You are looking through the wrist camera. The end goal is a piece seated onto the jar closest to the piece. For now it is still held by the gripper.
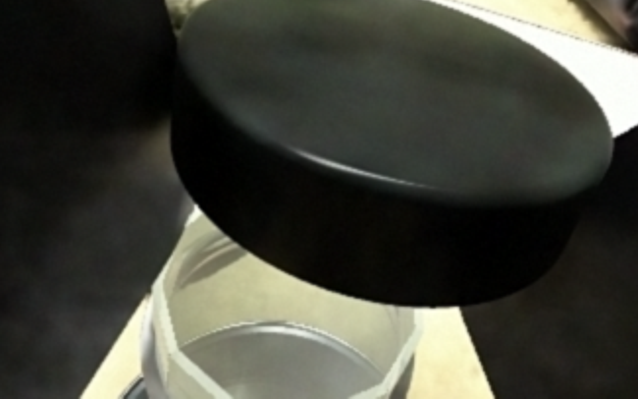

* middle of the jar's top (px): [295, 275]
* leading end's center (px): [372, 144]
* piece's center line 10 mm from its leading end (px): [392, 76]
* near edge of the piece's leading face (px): [342, 298]
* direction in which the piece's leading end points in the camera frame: [-0.20, 0.86, 0.47]
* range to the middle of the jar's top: 9.4 cm
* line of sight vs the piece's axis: 57°
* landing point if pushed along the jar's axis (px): [329, 287]
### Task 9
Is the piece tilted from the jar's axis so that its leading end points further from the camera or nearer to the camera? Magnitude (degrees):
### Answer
nearer, 7°
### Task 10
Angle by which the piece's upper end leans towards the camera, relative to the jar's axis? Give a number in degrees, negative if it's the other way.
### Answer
-7
